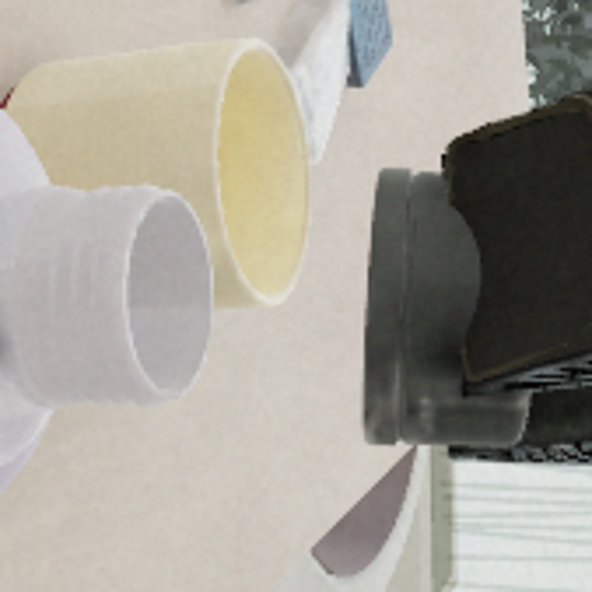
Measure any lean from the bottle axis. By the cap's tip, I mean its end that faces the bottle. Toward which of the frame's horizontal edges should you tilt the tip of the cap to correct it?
Toward the bottom edge
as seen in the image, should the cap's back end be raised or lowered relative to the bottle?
it should be raised.
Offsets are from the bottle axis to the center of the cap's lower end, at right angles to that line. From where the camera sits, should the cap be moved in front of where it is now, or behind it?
in front
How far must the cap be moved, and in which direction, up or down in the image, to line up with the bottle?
1.4 mm up
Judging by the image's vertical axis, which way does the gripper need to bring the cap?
Up
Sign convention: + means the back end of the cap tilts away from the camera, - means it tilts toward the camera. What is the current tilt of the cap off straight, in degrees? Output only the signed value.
+13.0
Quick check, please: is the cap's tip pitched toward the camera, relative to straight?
Yes
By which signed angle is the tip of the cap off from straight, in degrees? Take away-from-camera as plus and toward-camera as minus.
-13.0°
